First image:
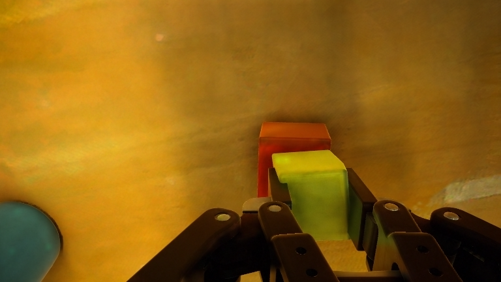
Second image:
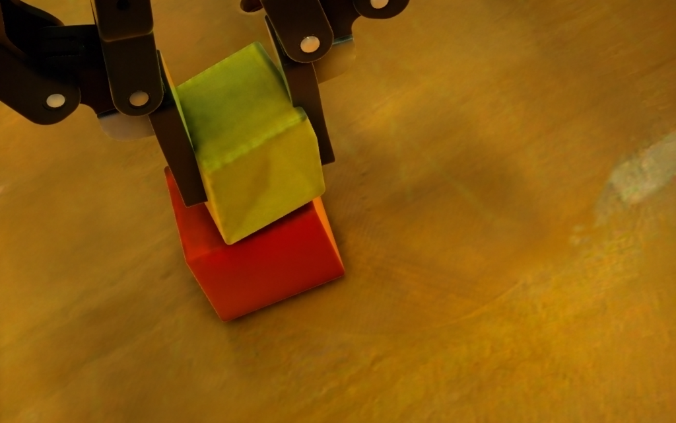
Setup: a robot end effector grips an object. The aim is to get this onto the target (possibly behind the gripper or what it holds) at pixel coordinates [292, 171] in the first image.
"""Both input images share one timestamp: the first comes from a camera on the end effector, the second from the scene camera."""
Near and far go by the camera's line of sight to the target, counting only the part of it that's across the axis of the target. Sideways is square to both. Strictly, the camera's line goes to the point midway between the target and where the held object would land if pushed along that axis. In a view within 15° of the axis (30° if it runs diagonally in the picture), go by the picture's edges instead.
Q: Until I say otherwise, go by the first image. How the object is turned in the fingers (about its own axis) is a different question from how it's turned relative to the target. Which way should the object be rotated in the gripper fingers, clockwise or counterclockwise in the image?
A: Clockwise
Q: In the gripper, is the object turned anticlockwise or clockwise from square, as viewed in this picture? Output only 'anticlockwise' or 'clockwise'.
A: anticlockwise
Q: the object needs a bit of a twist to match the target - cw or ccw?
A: cw
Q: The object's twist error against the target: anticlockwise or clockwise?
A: The twist error is anticlockwise.
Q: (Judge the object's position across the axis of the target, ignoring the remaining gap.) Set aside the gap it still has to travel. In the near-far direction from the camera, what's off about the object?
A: It's too far from the camera.
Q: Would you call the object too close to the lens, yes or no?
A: No
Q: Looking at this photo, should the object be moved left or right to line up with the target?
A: It should be moved left.
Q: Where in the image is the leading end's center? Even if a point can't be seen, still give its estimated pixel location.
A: [303, 180]
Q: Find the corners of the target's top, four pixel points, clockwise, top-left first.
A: [257, 136], [332, 138], [326, 204], [256, 201]
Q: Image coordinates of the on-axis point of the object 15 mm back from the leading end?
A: [306, 194]
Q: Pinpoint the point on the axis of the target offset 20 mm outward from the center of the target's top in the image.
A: [294, 189]
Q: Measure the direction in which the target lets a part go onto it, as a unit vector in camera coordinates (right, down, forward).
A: [0.08, -0.33, 0.94]
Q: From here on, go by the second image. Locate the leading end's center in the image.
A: [255, 181]
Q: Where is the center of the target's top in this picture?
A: [236, 187]
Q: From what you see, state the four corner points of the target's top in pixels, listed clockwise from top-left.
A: [159, 166], [285, 116], [318, 210], [185, 263]
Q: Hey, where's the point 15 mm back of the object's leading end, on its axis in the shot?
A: [237, 143]
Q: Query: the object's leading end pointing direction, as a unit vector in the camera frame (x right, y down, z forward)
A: [0.27, 0.63, 0.73]
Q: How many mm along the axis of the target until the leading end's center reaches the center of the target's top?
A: 3.3 mm
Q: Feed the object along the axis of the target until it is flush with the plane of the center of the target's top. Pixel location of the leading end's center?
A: [259, 189]
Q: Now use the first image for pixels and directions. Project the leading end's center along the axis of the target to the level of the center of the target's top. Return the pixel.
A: [303, 177]
